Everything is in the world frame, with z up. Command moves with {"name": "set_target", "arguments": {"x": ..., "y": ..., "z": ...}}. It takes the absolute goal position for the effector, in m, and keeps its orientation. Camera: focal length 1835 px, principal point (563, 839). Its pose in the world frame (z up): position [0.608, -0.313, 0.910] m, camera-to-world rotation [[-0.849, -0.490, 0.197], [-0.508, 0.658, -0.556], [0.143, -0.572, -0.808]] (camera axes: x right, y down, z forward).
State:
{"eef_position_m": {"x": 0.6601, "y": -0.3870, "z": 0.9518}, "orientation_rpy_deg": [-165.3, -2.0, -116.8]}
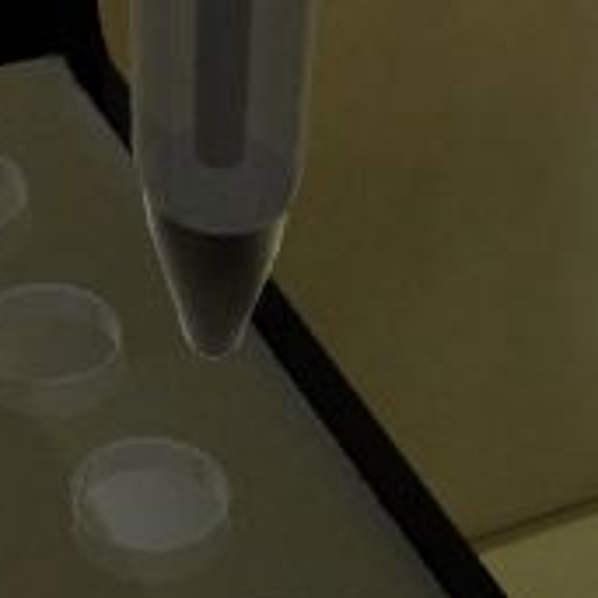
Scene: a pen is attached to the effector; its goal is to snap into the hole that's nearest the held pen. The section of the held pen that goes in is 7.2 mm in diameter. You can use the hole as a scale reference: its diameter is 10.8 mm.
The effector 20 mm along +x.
{"name": "set_target", "arguments": {"x": 0.6801, "y": -0.3870, "z": 0.9518}}

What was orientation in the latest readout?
[-165.3, -2.0, -116.8]
